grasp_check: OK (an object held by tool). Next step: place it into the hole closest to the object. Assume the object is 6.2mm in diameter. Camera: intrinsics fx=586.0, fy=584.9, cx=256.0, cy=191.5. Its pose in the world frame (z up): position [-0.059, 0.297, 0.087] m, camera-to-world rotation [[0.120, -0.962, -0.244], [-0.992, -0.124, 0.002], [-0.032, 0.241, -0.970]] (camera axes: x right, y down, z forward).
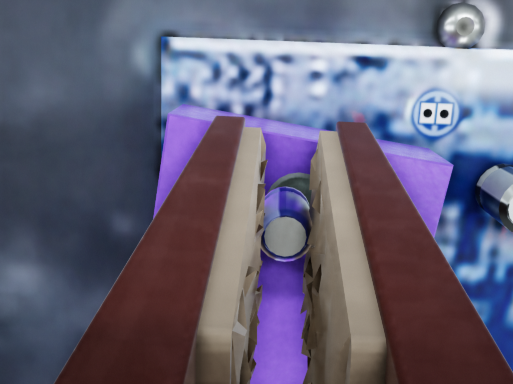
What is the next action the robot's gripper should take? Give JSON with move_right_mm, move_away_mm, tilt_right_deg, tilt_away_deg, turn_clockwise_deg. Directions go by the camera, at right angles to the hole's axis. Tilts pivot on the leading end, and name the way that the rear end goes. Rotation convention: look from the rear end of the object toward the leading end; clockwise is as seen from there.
{"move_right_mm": 1.7, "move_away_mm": -0.1, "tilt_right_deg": 1, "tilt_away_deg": -1, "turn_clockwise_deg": 0}

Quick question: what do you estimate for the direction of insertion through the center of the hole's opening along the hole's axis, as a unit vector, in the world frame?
[0.00, 0.00, -1.00]

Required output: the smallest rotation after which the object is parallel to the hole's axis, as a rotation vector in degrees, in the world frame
[1, 1, 0]

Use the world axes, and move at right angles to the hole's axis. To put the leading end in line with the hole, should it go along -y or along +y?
-y

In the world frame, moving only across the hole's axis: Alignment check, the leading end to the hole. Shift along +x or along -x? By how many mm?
+x, 0.5 mm
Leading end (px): [285, 209]
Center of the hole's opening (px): [298, 204]
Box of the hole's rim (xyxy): [269, 176, 326, 231]
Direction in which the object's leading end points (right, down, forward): [0.05, -0.25, 0.97]
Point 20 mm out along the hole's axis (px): [305, 258]
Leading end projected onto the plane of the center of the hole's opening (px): [284, 206]
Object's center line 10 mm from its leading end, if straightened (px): [286, 233]
